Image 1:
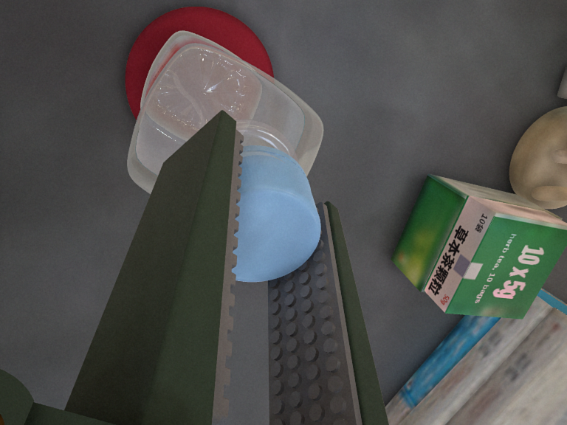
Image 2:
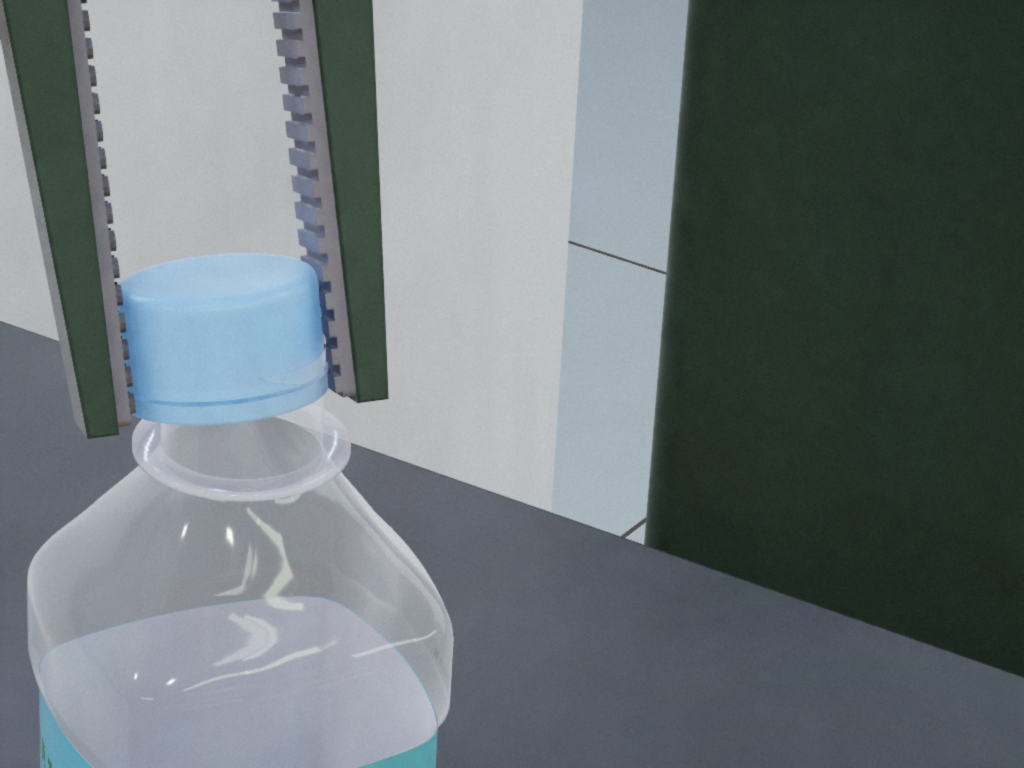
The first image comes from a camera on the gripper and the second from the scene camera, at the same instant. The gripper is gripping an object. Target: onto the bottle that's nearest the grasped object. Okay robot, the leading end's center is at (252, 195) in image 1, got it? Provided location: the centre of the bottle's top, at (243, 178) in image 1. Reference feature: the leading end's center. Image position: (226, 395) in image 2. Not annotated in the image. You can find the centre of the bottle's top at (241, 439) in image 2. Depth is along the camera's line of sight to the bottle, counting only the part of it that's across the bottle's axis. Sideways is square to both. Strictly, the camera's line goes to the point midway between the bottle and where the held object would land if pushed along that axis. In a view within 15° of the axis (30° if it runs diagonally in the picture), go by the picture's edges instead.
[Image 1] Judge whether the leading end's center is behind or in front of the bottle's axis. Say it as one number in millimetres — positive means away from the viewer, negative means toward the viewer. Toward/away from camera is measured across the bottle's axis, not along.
2
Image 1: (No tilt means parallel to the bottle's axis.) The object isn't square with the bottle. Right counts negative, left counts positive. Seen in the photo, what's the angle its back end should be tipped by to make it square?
-10°
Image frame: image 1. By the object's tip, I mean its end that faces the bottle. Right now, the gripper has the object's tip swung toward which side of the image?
Right
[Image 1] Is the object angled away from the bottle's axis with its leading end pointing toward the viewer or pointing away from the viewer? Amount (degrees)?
toward, 9 degrees
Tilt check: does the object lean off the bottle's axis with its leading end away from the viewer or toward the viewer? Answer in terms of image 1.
toward
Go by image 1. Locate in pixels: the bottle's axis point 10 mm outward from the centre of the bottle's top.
(250, 191)
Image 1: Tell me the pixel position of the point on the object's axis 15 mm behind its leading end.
(257, 230)
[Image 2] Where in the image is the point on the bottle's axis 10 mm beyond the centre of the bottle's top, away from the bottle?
(242, 381)
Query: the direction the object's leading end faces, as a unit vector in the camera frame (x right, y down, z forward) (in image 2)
[0.07, 0.96, 0.28]
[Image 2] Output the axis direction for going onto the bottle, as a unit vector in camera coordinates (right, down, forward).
[-0.05, 0.88, 0.46]
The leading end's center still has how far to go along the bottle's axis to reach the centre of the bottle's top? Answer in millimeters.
7 mm
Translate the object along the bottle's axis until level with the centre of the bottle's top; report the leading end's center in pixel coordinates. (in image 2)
(226, 437)
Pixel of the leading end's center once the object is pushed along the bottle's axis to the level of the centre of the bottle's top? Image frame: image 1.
(247, 185)
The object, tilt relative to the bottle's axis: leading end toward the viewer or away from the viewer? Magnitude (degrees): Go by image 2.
toward, 12 degrees
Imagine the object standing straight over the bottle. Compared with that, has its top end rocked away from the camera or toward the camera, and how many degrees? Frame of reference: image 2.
Away from the camera, 12 degrees.
